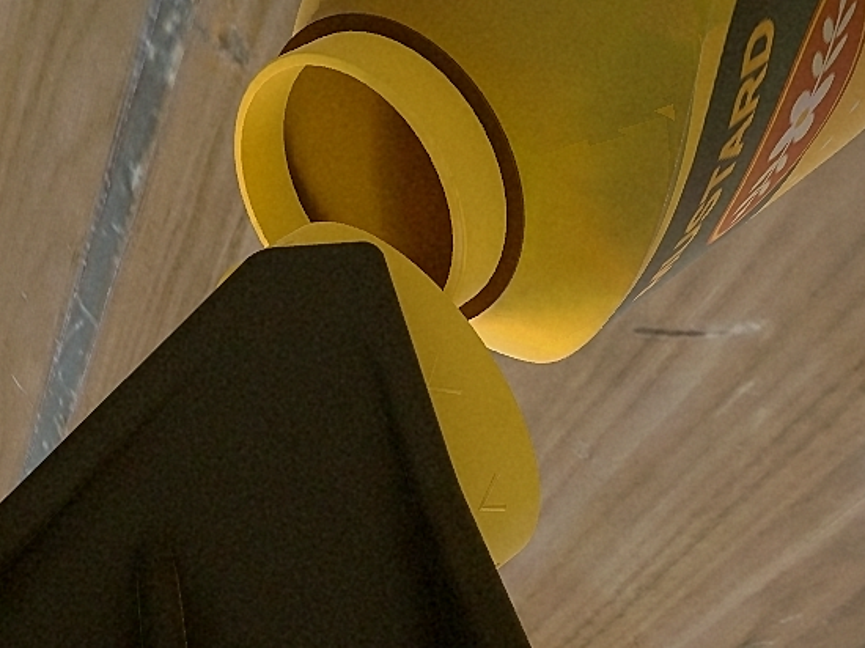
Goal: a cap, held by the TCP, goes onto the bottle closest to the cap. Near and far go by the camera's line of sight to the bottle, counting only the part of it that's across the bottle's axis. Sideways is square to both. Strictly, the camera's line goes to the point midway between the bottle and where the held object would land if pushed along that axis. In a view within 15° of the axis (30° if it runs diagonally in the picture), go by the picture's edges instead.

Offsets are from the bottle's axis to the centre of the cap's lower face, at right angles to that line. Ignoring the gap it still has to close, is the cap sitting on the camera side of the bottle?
Yes

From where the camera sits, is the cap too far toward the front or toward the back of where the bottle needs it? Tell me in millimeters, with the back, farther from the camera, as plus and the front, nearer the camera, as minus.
-4.6 mm

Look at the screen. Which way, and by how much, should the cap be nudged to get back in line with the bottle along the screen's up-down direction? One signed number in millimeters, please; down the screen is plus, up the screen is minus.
-21.2 mm

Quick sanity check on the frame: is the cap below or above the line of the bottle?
Below

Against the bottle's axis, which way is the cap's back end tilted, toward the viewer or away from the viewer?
away
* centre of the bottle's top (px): x=339, y=199
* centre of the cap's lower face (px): x=397, y=392
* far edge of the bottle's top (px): x=266, y=256
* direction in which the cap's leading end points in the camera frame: [0.77, -0.43, 0.46]
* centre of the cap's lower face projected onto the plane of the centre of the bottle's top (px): x=464, y=342
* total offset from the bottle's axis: 21.7 mm
